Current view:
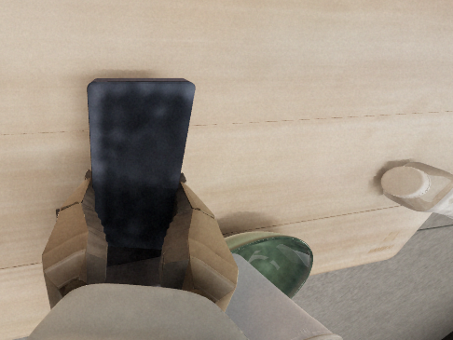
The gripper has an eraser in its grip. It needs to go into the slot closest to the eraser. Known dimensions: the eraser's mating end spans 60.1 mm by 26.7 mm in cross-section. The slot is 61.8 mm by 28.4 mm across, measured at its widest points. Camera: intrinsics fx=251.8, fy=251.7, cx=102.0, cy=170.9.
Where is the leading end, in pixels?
[130, 237]
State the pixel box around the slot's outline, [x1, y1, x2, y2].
[91, 230, 171, 268]
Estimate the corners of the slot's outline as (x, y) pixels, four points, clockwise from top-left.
[91, 242], [157, 230], [171, 254], [98, 268]
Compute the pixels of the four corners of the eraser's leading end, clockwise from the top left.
[100, 226], [161, 229], [165, 250], [97, 246]
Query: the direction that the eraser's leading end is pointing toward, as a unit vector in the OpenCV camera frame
[0.00, 0.90, 0.43]
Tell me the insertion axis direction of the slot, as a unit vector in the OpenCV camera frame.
[0.00, 0.86, 0.50]
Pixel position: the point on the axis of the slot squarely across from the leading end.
[130, 244]
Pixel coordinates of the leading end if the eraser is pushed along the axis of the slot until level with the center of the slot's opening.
[130, 241]
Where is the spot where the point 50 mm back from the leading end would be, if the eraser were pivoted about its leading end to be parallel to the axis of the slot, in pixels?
[134, 189]
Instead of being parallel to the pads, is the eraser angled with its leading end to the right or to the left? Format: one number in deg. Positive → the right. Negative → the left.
0
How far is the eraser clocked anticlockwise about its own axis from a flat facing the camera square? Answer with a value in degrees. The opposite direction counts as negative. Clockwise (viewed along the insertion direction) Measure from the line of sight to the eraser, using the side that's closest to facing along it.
3
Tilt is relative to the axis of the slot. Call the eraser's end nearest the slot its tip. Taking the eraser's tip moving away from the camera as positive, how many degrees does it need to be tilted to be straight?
5°
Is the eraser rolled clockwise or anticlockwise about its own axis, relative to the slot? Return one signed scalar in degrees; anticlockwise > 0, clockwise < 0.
-18
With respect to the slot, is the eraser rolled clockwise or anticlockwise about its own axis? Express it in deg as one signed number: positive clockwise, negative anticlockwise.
18
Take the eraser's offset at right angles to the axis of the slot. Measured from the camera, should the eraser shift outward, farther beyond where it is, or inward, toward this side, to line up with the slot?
Inward
